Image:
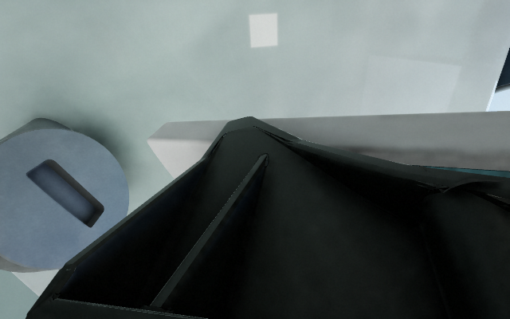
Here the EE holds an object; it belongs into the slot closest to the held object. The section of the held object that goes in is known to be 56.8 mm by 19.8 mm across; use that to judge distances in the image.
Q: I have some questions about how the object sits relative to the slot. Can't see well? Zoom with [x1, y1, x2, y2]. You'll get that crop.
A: [0, 0, 310, 310]
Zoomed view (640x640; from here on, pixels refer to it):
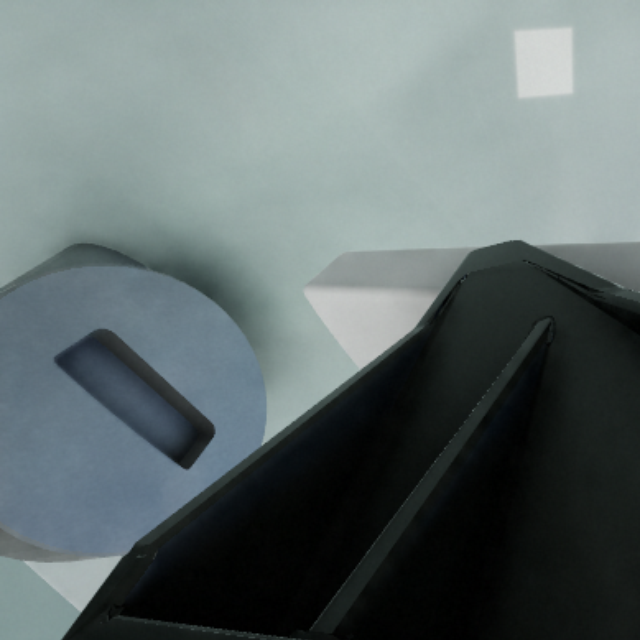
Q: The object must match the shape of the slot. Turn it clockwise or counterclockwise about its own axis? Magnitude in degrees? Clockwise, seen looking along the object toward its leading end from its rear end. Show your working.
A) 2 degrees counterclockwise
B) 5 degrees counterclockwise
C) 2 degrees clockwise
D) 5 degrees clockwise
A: Across its leading end, its midline runs from (351, 361) to (387, 318)
Matched to the slot, that would run from (349, 359) to (388, 320)
So it's rolled about 5° counterclockwise
Answer: D
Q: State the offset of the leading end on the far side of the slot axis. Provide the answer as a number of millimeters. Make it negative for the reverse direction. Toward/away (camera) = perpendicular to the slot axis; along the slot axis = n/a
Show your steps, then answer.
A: Leading end at (369, 339), slot at (145, 400)
Gap along the axis ≈ 97.2 mm
Pushed straight in, it lands at (158, 399)
Its miss has a component of 12.1 px farther from the camera
Scale that way ≈ 2.92 px/mm
Offset = 12.1 / 2.92 = 4.1 mm
Answer: +4.1
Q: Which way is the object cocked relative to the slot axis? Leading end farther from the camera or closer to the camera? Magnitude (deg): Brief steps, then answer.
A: Leading end at (369, 339)
10 mm back along its center line: (393, 342)
If it were straight, that would be at (397, 331)
The difference has a component of 4.8 px closer to the camera
At about 1.99 px/mm, that's 4.8 / 1.99 = 2.4 mm
Its rear end leans asin(2.4 / 10) = 14° that way, so its leading end points farther from the camera
Answer: Farther, 14 degrees
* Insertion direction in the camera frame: [-0.91, 0.23, 0.34]
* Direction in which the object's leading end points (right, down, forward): [-0.85, -0.06, 0.53]
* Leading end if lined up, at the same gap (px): (360, 339)
